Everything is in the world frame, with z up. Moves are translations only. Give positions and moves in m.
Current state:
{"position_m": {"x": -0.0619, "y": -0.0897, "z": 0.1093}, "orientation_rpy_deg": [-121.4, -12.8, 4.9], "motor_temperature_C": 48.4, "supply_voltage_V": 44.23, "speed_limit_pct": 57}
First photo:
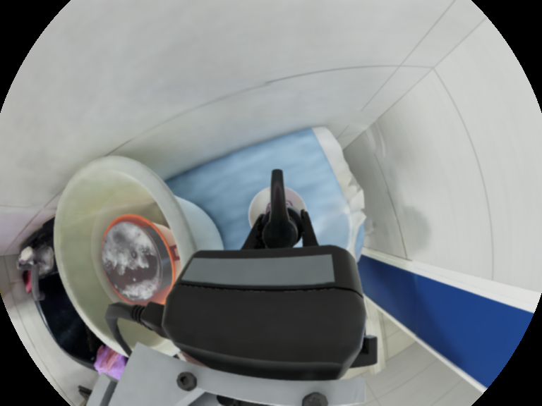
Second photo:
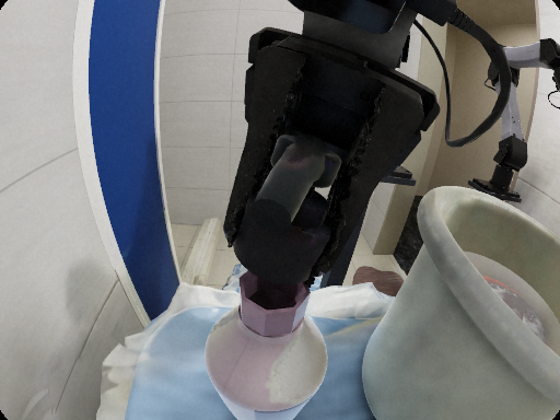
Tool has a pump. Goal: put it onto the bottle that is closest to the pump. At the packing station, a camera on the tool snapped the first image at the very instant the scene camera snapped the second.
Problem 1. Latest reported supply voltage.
44.23 V
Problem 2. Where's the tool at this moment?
{"x": -0.0619, "y": -0.0897, "z": 0.1093}
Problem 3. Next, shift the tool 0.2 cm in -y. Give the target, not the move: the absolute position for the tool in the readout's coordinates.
{"x": -0.0619, "y": -0.0917, "z": 0.1093}
